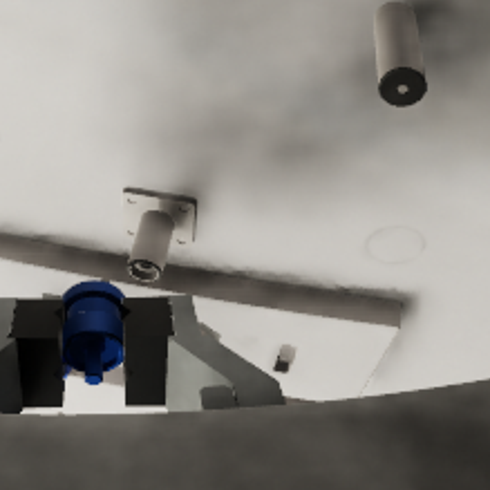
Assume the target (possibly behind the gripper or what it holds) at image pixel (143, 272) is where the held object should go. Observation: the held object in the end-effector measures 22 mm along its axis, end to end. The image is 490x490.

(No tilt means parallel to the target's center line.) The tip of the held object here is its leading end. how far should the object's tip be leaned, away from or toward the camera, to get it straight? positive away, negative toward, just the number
-17.1°
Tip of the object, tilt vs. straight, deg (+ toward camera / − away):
-17.1°
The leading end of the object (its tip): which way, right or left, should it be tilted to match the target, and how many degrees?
Right, 12.7°
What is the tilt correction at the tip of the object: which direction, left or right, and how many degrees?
Right, 12.7°
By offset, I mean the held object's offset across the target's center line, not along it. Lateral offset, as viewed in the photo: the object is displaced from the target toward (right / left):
Left
